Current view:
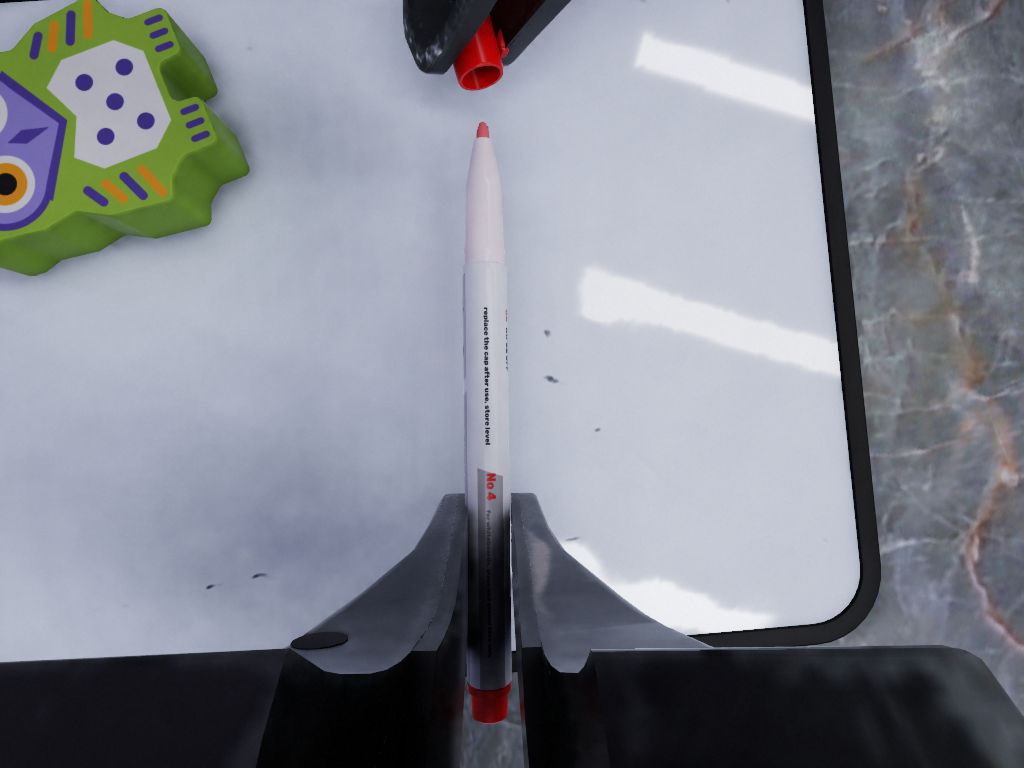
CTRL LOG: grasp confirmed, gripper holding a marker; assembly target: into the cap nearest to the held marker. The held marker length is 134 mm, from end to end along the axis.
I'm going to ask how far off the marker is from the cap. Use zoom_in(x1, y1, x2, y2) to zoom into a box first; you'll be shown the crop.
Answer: zoom_in(400, 30, 610, 240)
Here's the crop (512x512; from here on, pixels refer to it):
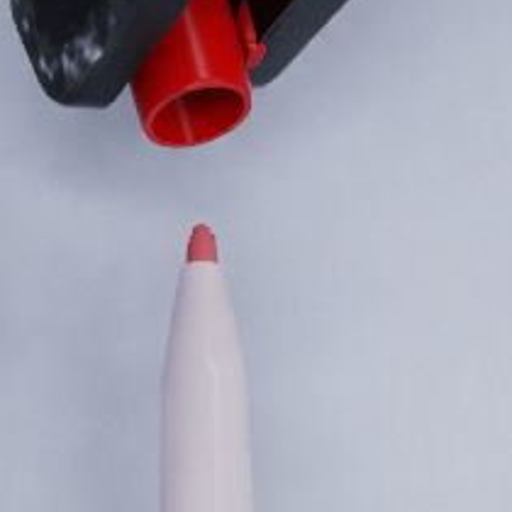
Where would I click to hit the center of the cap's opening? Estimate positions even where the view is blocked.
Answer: [198, 116]
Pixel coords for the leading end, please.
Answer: [202, 225]
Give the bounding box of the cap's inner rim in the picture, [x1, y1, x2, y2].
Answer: [151, 87, 244, 143]
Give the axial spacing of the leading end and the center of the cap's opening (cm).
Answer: 0.86 cm
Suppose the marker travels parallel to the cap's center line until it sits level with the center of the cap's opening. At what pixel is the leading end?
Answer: [178, 136]
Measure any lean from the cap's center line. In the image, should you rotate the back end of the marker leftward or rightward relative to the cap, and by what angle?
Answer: Rightward, 14°
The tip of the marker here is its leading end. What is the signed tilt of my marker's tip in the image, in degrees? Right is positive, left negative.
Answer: 14°
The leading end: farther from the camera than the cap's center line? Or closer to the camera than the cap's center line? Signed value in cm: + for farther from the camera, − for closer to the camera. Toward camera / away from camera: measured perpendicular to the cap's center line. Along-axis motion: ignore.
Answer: 0.24
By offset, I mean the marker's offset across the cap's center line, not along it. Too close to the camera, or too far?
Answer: Too far.
